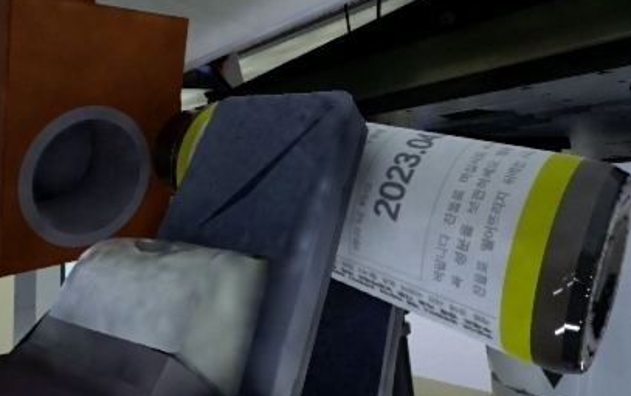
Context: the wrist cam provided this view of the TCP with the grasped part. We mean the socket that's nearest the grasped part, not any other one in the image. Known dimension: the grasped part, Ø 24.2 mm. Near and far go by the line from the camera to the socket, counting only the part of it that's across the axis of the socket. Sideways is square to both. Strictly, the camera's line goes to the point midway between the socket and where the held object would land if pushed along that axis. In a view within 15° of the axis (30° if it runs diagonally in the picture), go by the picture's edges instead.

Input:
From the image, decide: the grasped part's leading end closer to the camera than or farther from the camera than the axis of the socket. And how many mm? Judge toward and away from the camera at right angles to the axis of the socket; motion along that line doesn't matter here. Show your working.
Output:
Leading end at (187, 151), socket at (90, 177)
Gap along the axis ≈ 14.7 mm
Pushed straight in, it lands at (148, 137)
Its miss has a component of 35.2 px farther from the camera
Scale that way ≈ 3.62 px/mm
Offset = 35.2 / 3.62 = 9.7 mm
So: Farther, 9.7 mm
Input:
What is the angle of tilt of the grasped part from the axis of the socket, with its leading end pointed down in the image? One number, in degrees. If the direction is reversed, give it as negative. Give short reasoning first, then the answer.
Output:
Leading end at (187, 151)
50 mm back along its center line: (423, 220)
If it were straight, that would be at (417, 236)
The difference has a component of 17.5 px up in the image
At about 7.24 px/mm, that's 17.5 / 7.24 = 2.4 mm
Its back end leans asin(2.4 / 50) = 3° that way, so its leading end points down in the image
So: 3
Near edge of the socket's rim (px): (39, 157)
